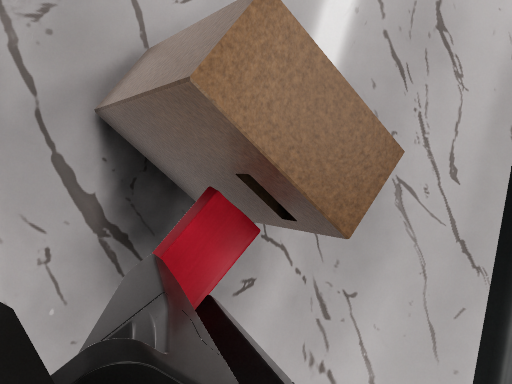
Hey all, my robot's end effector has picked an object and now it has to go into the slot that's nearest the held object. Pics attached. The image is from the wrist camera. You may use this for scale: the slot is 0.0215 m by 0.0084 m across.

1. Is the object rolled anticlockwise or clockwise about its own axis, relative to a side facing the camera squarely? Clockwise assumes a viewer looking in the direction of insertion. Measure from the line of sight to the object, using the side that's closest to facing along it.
Clockwise
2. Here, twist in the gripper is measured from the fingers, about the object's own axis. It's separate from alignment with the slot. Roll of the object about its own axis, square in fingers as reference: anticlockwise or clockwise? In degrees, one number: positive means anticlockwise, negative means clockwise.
+2.1
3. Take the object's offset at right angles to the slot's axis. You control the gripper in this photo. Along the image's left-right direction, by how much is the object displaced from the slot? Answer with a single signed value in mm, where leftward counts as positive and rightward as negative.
+5.5 mm
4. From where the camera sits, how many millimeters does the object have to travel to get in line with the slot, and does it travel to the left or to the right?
5.5 mm, to the right
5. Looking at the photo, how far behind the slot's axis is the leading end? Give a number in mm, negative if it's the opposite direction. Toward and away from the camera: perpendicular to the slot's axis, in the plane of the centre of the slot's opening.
+4.5
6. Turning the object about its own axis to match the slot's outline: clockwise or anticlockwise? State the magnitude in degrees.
4.2 deg anticlockwise
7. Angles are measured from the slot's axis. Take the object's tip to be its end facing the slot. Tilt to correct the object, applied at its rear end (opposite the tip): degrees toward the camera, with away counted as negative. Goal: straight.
9.6°
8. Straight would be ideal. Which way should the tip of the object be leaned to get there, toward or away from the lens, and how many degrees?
Away from the lens, 9.6°
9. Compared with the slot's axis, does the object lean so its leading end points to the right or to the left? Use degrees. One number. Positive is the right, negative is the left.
+3.9
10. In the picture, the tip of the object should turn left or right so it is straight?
left
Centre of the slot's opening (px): (266, 197)
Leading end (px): (236, 207)
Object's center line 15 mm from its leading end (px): (203, 247)
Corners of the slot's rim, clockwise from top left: (234, 173), (249, 174), (298, 221), (282, 219)
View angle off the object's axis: 85.5 deg
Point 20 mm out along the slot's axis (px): (226, 254)
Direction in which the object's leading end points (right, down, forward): [0.63, -0.76, 0.12]
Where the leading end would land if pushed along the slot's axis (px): (248, 190)
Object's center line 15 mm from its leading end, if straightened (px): (206, 249)
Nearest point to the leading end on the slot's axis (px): (253, 215)
